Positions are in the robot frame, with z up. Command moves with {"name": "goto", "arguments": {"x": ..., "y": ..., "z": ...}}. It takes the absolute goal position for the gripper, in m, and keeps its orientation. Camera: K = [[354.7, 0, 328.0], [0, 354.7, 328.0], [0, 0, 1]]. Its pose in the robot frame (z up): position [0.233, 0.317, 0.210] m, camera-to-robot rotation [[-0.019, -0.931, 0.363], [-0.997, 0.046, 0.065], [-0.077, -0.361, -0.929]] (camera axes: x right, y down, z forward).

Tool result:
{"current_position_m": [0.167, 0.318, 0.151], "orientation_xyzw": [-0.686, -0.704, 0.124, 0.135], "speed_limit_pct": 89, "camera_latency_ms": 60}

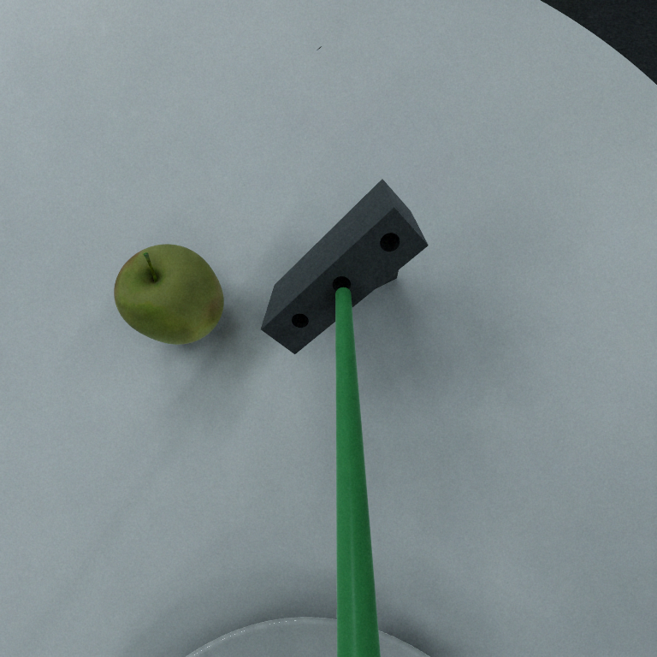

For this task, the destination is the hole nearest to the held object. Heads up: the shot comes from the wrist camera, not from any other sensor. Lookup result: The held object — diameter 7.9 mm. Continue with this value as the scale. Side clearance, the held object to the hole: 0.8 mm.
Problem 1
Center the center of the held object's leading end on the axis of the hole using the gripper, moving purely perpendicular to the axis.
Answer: {"name": "goto", "arguments": {"x": 0.168, "y": 0.319, "z": 0.153}}
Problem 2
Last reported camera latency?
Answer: 60 ms
